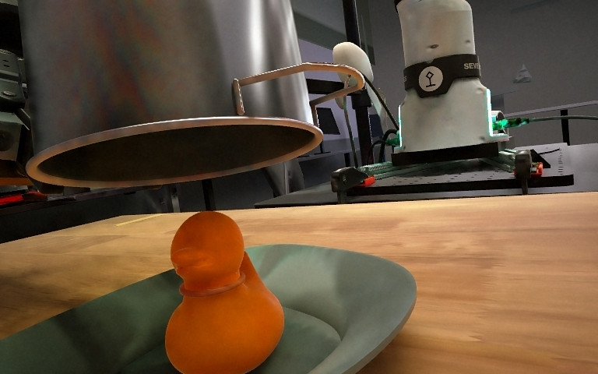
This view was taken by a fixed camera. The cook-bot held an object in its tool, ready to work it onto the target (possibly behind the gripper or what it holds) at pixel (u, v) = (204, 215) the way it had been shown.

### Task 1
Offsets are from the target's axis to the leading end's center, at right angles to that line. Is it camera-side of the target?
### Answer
No.
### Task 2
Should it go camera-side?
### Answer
Yes.
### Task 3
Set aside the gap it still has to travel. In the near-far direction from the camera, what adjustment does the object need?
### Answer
Move it nearer the camera.
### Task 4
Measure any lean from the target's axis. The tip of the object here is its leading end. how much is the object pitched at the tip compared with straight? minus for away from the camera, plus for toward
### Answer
+10.1°
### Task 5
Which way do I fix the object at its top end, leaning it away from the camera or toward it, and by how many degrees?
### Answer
Toward the camera, 10.1°
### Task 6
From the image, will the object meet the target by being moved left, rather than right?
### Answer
No
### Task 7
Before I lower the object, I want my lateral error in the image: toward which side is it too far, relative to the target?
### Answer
The left.
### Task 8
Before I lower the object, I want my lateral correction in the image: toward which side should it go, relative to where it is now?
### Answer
The right.
